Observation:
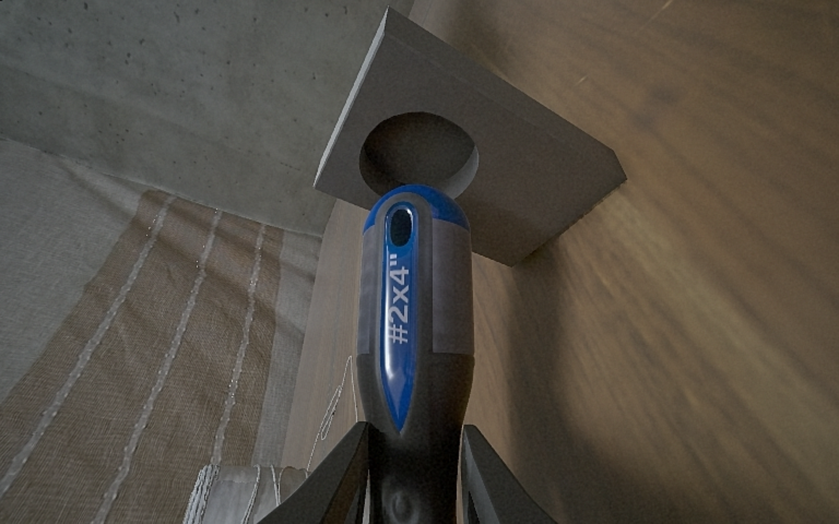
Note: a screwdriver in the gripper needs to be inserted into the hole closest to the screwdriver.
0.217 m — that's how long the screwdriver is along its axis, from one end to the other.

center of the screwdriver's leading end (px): (416, 193)
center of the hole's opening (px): (418, 166)
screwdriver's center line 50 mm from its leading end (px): (414, 347)
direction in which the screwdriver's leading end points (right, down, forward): [0.01, -0.95, 0.31]
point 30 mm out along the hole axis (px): (416, 235)
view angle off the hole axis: 38°
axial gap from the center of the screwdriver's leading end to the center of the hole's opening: 5.4 mm
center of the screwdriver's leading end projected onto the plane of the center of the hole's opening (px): (417, 182)

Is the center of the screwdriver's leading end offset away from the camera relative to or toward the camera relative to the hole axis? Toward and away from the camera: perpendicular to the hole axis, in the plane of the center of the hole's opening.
away

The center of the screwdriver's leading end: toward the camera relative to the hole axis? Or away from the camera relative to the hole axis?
away

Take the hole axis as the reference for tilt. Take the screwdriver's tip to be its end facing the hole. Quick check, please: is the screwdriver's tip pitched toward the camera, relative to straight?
Yes

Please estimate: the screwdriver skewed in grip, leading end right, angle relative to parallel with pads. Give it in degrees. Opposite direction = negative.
-1

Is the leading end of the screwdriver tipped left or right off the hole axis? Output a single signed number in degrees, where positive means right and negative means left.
-1
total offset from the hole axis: 6.7 mm
